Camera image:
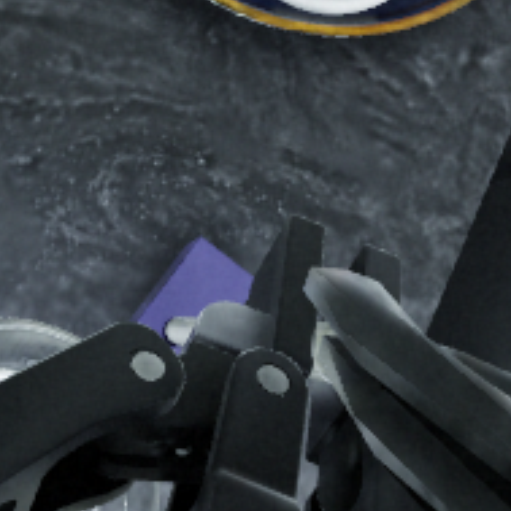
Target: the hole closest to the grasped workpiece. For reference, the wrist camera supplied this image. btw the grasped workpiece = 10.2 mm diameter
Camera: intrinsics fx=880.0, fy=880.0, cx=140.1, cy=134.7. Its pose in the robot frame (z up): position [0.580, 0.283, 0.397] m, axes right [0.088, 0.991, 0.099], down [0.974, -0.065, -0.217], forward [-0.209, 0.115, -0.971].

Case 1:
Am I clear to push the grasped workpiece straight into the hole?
No. Move the grasped workpiece 0.07 cm down in the image. Then guide it straight in.

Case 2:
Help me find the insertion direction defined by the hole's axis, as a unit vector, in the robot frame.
[0.00, 0.00, -1.00]

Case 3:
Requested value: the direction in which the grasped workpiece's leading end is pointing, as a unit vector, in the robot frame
[-0.02, 0.02, -1.00]

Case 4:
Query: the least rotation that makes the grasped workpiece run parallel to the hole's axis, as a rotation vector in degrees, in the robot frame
[-1, -1, 0]

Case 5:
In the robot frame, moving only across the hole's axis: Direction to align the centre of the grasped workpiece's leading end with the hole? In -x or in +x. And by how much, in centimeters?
0.07 cm +x
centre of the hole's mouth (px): (177, 332)
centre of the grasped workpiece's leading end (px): (179, 330)
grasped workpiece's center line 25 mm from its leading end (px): (187, 331)
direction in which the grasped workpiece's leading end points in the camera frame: [-0.08, 0.20, 0.98]
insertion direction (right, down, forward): [-0.10, 0.22, 0.97]
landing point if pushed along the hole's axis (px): (177, 330)
